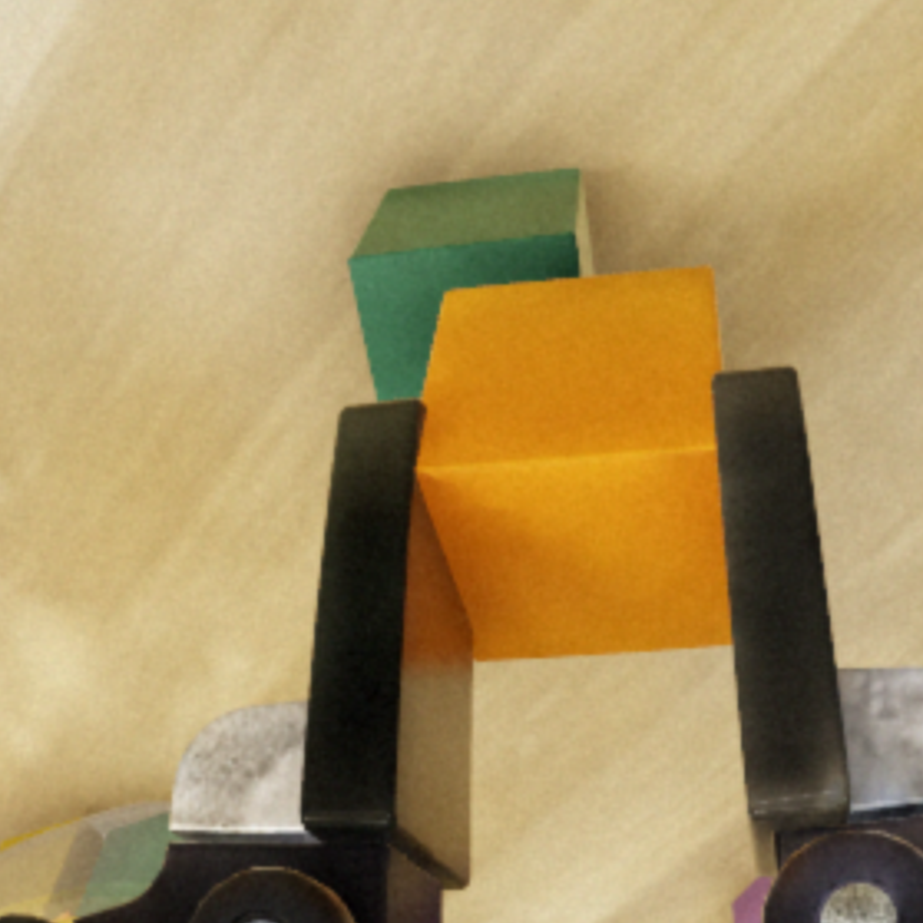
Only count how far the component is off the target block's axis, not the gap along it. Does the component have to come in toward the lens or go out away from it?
out

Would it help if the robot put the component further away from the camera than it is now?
Yes

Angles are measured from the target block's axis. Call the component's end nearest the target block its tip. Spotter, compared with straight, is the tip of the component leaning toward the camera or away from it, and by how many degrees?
Toward the camera, 13°

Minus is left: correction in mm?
-13 mm

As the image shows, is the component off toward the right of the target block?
Yes
